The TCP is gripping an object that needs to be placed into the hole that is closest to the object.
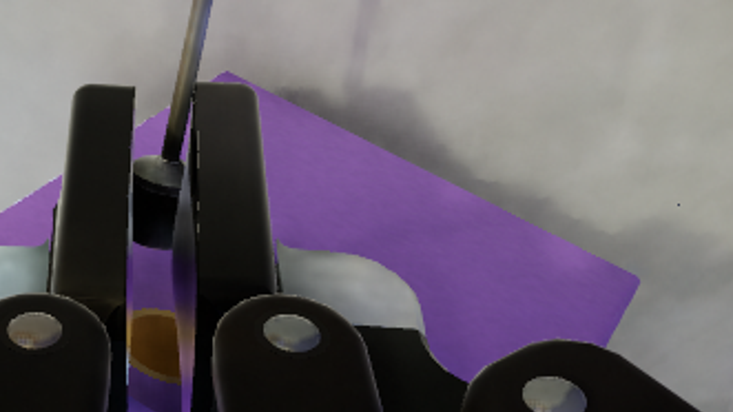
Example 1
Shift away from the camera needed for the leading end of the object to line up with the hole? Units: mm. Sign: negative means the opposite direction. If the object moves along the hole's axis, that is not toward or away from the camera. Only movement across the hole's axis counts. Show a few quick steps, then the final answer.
Leading end at (153,237), hole at (168,345)
Gap along the axis ≈ 10.4 mm
Pushed straight in, it lands at (129,311)
Its miss has a component of 19.2 px away from the camera
Scale that way ≈ 5.31 px/mm
Offset = 19.2 / 5.31 = 3.6 mm
Answer: -3.6

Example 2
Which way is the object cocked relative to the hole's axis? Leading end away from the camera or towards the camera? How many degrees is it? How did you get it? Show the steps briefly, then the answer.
Leading end at (153,237)
20 mm back along its center line: (189,64)
If it were straight, that would be at (205,79)
The difference has a component of 12.0 px away from the camera
At about 4.22 px/mm, that's 12.0 / 4.22 = 2.8 mm
Its back end leans asin(2.8 / 20) = 8° that way, so its leading end points towards the camera
Answer: Towards, 8 degrees

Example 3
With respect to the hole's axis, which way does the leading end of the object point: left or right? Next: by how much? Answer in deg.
Right, 6 degrees
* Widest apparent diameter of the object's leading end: 66 px
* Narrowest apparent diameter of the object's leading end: 27 px
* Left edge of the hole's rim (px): (123,329)
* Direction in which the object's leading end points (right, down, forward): [-0.16, 0.92, 0.36]
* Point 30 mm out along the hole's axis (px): (250,114)
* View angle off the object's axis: 66 degrees
